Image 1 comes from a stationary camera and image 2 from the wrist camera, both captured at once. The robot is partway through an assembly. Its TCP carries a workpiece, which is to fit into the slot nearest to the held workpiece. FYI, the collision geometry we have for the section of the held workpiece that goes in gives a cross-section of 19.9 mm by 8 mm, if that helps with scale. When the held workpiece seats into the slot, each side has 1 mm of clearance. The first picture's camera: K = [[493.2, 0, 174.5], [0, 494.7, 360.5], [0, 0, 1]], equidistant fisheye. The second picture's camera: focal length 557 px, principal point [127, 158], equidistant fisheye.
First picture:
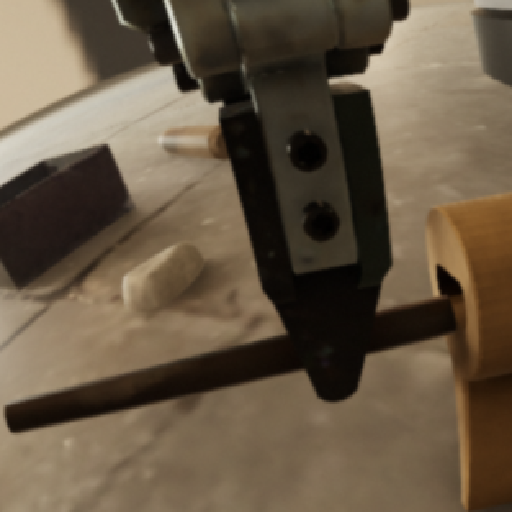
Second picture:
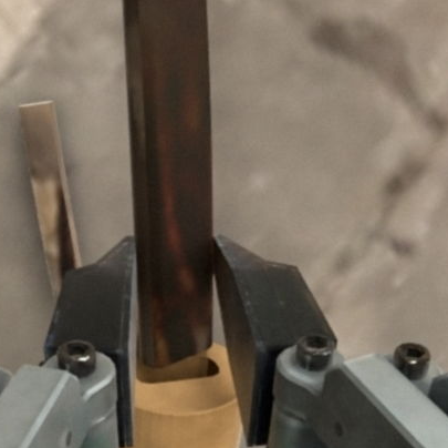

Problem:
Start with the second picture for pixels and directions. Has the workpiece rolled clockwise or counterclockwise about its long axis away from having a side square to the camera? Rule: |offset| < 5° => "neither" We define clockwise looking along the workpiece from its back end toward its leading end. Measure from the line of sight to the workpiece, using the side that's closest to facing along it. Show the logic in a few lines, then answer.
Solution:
Across its leading end, its midline runs from [144, 365] to [207, 339]
Square to the camera, that would run from [138, 352] to [216, 350]
So it's rolled about 36° counterclockwise
So: counterclockwise
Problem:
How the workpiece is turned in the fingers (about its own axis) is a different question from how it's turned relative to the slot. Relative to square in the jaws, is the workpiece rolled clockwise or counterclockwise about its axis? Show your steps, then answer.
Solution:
Across its leading end, its midline runs from [144, 365] to [207, 339]
Square in the fingers, that would run from [137, 353] to [215, 350]
So it's rolled about 34° counterclockwise
So: counterclockwise
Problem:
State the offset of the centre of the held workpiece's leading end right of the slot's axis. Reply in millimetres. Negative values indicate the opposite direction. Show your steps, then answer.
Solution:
Leading end at [177, 352], slot at [176, 369]
Gap along the axis ≈ 2.3 mm
Pushed straight in, it lands at [176, 359]
Its miss has a component of 0.9 px left
Scale that way ≈ 3.96 px/mm
Offset = 0.9 / 3.96 = 0.2 mm
So: -0.2
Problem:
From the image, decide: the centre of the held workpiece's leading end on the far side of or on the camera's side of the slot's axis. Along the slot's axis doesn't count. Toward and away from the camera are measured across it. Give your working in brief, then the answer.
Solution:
The second picture: leading end at [177, 352], slot at [176, 369]
The first picture: leading end at [441, 314], slot at [450, 294]
Let g be the gap along the axis, d the offset away from the second picture's camera, and s the offset to the right in the second picture
s ≈ -0.2 mm
In the second picture it looks 4.5 mm out along the axis: 0.85 g + 0.53 d = 4.5
In the first picture it looks 3.9 mm across the axis (down is positive): 0.78 d - 0.62 s = 3.9
Solving: g = 2.3 mm, d = 4.8 mm
So: far side
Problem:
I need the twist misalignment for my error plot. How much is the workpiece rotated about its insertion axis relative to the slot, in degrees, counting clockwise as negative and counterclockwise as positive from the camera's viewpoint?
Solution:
19°
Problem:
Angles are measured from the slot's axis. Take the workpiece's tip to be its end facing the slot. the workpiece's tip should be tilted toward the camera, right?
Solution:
yes
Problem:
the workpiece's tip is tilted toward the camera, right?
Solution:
no
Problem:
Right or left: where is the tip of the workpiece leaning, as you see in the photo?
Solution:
right
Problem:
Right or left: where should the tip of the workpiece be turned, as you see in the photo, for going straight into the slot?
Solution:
left
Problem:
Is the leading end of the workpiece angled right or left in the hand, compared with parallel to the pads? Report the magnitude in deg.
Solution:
1° right
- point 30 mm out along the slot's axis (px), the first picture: [315, 322]
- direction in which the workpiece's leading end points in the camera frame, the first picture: [0.94, -0.23, -0.26]
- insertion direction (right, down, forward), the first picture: [0.92, -0.19, -0.33]
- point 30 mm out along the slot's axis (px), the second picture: [185, 258]
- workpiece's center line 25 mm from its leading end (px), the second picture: [175, 262]
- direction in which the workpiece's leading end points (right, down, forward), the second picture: [0.05, 0.98, 0.20]
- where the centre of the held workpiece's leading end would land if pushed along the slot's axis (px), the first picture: [451, 312]
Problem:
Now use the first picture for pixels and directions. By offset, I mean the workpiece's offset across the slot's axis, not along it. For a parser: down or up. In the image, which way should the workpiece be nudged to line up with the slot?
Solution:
up
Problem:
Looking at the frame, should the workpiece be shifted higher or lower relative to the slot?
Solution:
Higher
